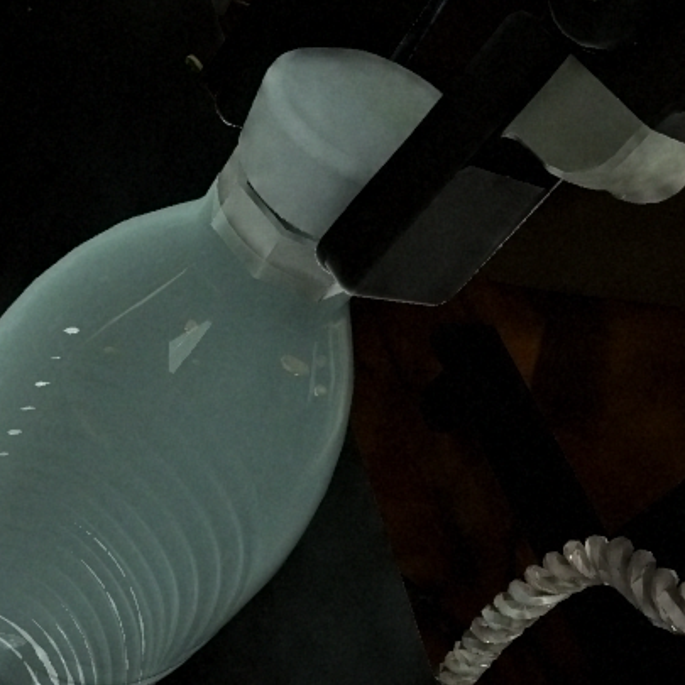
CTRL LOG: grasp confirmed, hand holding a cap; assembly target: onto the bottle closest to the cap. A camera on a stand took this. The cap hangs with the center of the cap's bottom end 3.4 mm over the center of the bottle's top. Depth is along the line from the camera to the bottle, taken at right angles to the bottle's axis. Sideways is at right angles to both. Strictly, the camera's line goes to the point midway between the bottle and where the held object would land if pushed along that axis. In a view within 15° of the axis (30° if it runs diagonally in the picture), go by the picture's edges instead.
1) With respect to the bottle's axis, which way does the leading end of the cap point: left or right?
Right
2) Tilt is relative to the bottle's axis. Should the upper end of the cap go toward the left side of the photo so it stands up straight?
No
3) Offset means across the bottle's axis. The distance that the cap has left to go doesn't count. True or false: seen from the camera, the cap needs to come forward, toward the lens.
True
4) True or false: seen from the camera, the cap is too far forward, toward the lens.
False
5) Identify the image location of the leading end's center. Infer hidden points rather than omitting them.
[341, 177]
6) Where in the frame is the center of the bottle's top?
[316, 191]
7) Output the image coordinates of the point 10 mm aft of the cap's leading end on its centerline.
[371, 120]
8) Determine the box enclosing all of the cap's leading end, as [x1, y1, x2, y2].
[237, 107, 441, 257]
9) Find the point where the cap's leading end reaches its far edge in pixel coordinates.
[373, 130]
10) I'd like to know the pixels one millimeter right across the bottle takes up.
7.4
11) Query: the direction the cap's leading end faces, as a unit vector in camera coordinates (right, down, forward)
[-0.35, 0.72, 0.60]
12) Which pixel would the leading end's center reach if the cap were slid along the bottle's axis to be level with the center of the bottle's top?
[329, 195]
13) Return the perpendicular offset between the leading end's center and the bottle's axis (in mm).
2.0
